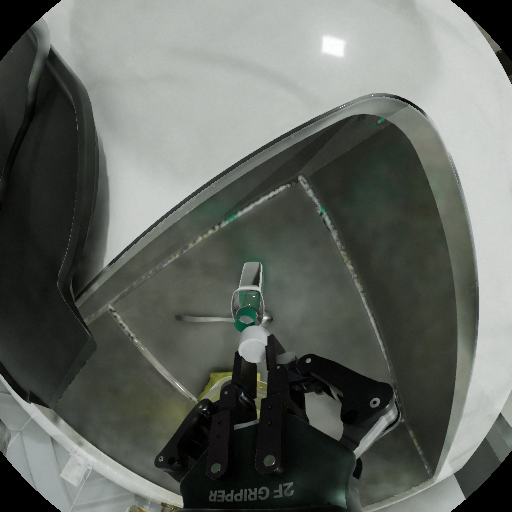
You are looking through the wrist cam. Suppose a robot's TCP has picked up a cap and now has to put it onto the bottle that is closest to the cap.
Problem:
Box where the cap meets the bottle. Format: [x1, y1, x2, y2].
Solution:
[190, 280, 290, 380]
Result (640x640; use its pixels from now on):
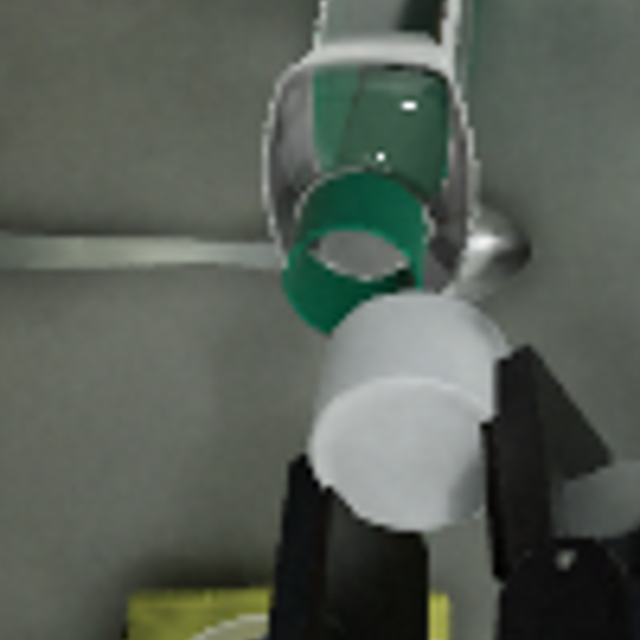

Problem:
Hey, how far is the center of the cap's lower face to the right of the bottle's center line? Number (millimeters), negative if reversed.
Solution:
10

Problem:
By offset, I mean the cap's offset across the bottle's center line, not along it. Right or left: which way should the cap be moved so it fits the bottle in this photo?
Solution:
left

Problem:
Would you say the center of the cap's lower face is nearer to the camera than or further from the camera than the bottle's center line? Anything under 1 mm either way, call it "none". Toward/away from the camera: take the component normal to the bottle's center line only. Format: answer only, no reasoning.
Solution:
nearer

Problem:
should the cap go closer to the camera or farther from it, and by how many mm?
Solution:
farther from the camera, 8 mm
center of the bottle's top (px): x=352, y=284
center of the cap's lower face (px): x=418, y=368
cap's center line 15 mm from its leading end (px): x=411, y=443
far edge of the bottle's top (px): x=345, y=340
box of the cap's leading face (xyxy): [324, 290, 513, 440]
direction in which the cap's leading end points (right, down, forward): [0.05, -0.25, 0.97]
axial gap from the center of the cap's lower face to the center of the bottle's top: 29 mm
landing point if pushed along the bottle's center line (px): x=429, y=248
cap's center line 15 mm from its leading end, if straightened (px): x=410, y=444
